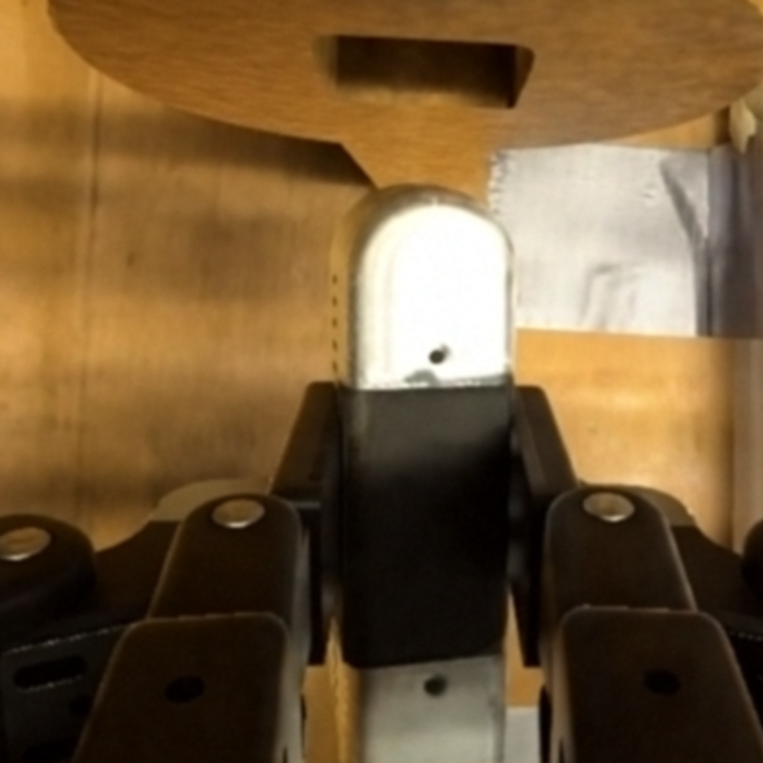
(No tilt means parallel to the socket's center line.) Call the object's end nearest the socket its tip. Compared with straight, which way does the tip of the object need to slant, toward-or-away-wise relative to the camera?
Away from the camera

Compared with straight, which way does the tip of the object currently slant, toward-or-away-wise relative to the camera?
Toward the camera

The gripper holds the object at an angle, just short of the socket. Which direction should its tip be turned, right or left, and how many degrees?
Right, 2 degrees

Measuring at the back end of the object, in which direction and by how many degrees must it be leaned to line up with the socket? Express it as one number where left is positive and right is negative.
+2°

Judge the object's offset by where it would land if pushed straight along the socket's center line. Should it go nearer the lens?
Yes

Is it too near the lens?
No

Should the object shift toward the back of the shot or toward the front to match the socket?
Toward the front
